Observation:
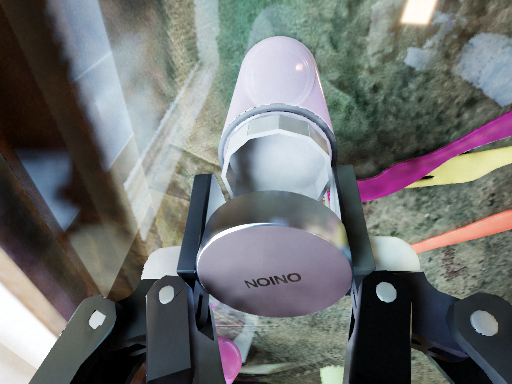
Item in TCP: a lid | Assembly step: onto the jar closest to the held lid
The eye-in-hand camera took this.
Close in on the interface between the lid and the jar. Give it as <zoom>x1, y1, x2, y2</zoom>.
<zoom>140, 80, 370, 310</zoom>
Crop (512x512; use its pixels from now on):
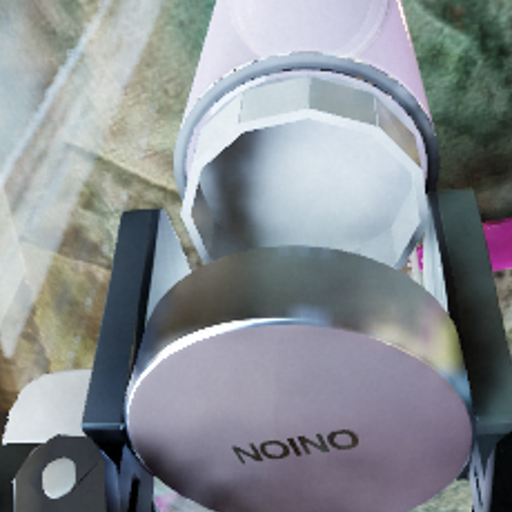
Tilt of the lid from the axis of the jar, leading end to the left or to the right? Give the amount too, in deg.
Right, 1 degree
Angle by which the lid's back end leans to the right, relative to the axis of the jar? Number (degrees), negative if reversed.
-1
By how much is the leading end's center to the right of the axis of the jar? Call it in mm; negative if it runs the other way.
0
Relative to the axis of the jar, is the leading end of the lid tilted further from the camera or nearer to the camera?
Further
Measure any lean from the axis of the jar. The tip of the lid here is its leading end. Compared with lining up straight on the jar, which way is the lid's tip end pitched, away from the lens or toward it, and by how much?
Away from the lens, 3°
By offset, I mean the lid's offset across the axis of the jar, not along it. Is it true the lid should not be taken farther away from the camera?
Yes
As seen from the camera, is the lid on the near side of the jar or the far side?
far
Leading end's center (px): [299, 365]
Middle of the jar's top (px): [304, 218]
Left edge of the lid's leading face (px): [145, 359]
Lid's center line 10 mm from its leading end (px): [296, 426]
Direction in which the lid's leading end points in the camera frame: [0.08, -0.64, 0.77]
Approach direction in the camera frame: [0.06, -0.67, 0.74]
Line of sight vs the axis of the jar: 40 degrees
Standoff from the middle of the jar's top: 21 mm
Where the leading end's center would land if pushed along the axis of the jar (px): [301, 262]
